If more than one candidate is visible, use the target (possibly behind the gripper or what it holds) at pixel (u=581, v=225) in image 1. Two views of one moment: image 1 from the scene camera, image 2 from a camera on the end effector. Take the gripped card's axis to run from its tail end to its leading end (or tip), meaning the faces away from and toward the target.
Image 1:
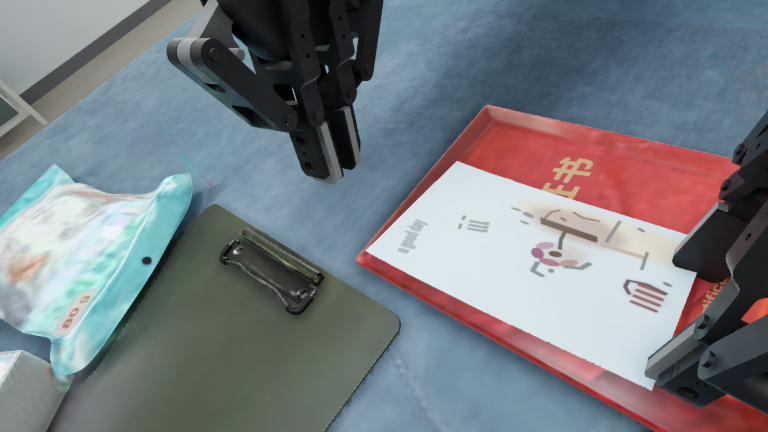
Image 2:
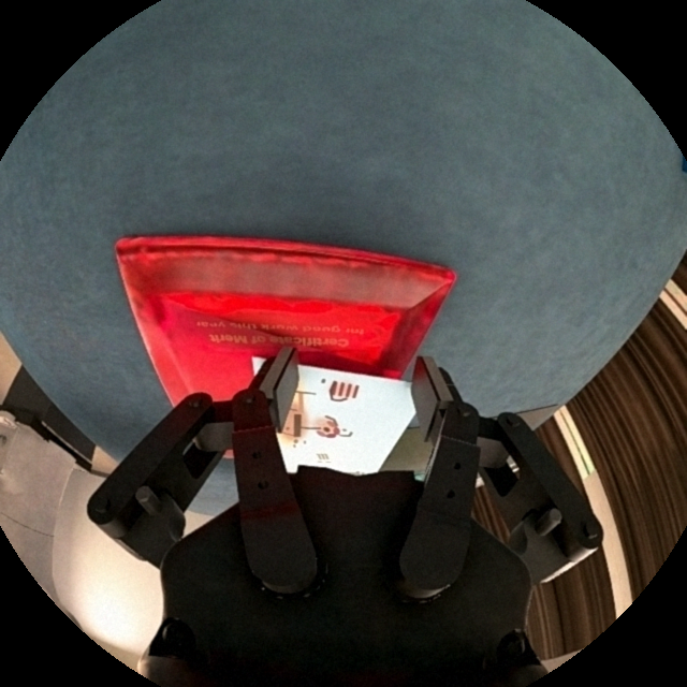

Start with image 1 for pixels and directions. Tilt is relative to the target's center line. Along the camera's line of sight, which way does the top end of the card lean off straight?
Away from the camera

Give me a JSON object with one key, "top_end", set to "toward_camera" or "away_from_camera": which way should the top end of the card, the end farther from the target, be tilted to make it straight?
{"top_end": "toward_camera"}

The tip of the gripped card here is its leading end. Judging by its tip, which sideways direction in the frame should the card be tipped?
Right

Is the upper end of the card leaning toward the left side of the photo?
No

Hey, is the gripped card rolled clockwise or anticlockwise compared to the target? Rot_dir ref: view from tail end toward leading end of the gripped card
Anticlockwise

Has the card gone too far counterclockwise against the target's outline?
Yes

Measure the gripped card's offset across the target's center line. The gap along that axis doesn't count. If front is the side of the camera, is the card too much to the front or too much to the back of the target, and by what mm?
Too much to the front, 33 mm.

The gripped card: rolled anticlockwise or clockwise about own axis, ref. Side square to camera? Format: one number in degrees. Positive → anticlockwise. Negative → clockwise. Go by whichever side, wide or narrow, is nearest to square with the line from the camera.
-17
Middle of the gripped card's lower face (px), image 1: (561, 262)
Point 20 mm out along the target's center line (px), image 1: (580, 202)
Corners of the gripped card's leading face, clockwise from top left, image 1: (506, 181), (709, 242), (650, 392), (420, 281)
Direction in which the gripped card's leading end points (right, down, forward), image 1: [0.16, 0.74, 0.65]
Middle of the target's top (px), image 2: (278, 410)
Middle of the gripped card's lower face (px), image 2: (332, 425)
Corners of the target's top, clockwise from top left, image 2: (145, 284), (423, 304), (339, 457), (213, 455)
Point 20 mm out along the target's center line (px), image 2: (278, 437)
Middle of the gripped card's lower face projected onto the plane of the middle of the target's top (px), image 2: (329, 406)
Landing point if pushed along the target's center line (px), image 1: (563, 277)
